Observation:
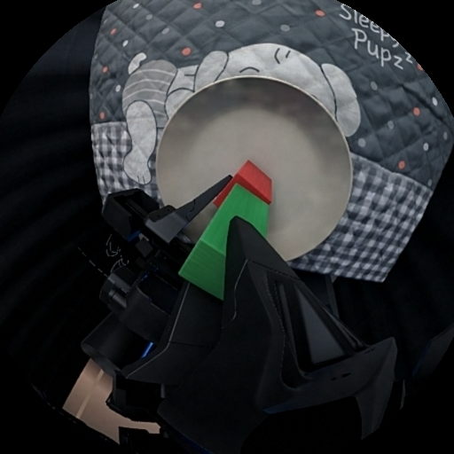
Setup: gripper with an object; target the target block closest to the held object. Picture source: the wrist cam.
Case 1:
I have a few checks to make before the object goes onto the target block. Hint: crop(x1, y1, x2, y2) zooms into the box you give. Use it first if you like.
crop(110, 100, 310, 300)
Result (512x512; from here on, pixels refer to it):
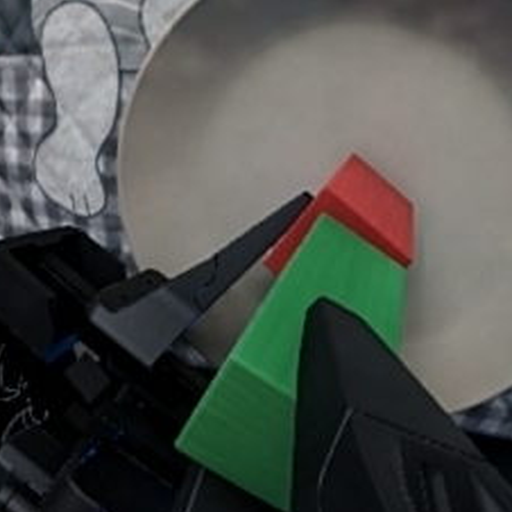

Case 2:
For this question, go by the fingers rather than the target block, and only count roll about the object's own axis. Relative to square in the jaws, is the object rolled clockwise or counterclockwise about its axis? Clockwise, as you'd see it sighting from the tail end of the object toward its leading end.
counterclockwise

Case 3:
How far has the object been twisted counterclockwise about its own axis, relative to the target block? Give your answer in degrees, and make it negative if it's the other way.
6

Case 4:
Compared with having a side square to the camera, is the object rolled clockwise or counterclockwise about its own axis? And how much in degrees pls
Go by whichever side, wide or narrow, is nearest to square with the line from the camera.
clockwise, 15°

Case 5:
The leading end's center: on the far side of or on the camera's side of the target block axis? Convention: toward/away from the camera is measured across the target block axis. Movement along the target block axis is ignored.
far side

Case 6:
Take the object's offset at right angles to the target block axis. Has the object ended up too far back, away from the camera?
Yes
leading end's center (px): (338, 276)
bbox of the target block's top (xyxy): [260, 185, 414, 330]
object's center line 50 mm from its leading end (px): (296, 386)
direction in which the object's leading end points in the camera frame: [0.24, -0.52, 0.82]
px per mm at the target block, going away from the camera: 3.1
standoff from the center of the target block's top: 1.2 mm
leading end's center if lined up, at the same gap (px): (334, 264)
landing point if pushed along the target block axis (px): (339, 274)
